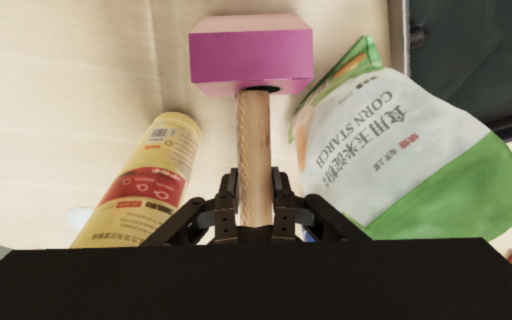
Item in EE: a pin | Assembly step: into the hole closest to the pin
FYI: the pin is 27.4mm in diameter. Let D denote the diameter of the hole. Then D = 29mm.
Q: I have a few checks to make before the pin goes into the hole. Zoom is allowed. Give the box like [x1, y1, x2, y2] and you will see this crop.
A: [150, 60, 310, 220]
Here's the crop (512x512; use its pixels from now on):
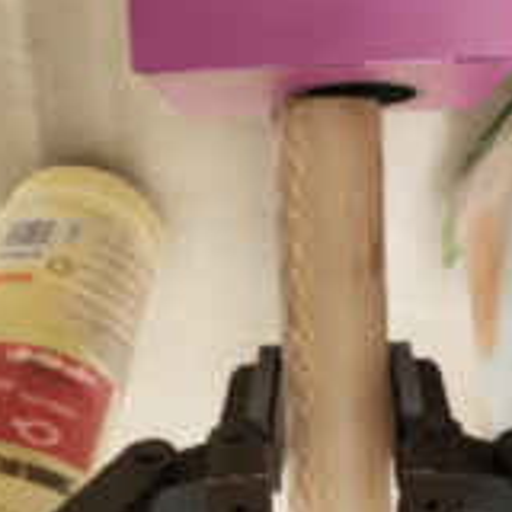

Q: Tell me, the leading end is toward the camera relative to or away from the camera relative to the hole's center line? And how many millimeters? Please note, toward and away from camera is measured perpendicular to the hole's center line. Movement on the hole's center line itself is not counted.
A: Can't tell exactly from this view: somewhere between 5.0 mm toward and 10.0 mm away. I'd look again from closer, or from another side.

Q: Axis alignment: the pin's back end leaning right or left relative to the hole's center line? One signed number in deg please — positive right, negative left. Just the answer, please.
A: 0

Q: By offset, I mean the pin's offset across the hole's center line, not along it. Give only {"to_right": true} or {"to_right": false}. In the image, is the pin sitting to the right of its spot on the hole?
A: {"to_right": false}

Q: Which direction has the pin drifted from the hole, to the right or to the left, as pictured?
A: It has drifted to the left.

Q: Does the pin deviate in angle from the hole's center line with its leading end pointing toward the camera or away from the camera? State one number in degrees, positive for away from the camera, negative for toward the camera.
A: -4
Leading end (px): [326, 102]
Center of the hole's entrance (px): [358, 96]
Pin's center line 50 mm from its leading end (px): [333, 305]
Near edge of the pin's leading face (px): [324, 95]
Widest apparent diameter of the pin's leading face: 112 px
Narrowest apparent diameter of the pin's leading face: 15 px
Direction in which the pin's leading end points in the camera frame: [-0.03, -0.99, -0.14]
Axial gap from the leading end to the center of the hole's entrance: 1.5 mm
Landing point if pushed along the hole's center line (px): [325, 96]
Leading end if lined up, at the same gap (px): [358, 102]
